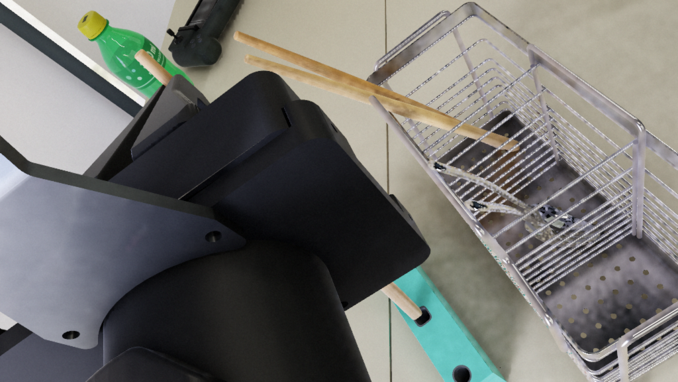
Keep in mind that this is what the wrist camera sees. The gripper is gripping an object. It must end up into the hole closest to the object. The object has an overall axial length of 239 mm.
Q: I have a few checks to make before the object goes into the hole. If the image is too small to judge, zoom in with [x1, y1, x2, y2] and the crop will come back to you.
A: [360, 270, 460, 370]
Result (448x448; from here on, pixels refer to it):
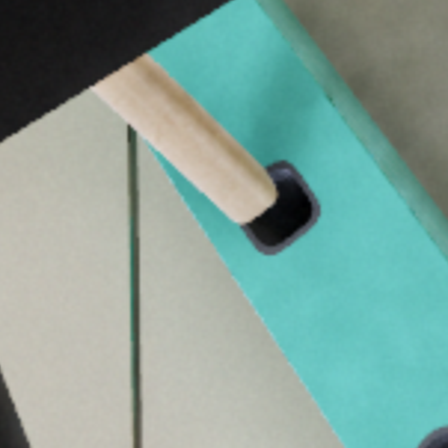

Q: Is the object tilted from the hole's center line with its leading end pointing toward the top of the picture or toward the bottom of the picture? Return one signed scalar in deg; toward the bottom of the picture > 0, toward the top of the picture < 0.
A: 9

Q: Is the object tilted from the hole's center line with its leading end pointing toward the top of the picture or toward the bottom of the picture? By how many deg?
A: down, 9 deg

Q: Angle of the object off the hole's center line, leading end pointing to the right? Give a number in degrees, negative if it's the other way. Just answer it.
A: 4

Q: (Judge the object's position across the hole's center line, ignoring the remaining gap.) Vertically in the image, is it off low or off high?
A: High
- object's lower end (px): (249, 194)
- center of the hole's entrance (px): (275, 207)
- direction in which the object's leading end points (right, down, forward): [0.52, 0.56, 0.64]
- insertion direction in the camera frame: [0.48, 0.44, 0.76]
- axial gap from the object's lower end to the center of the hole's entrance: 4 mm
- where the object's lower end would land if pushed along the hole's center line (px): (257, 200)
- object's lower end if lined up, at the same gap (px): (266, 201)
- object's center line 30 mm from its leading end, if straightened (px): (174, 141)
